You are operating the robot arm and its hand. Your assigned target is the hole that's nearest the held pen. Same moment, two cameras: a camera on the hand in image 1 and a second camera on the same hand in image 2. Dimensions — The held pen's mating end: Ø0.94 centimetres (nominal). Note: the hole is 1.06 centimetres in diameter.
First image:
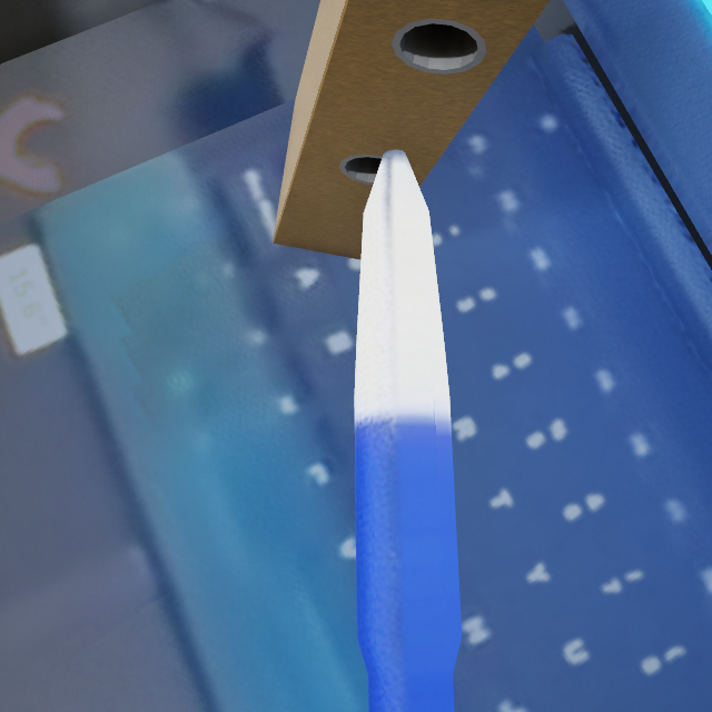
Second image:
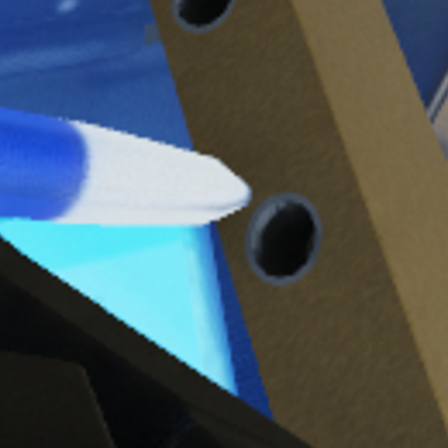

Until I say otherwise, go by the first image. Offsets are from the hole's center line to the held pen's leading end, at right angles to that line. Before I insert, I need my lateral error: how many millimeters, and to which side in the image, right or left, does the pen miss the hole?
4.1 mm, left
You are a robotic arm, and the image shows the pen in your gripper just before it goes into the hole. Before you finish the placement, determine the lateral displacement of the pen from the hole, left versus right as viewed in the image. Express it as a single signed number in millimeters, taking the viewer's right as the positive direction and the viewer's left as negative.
-4.1 mm
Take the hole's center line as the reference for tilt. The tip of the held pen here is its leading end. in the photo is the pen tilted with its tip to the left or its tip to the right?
left
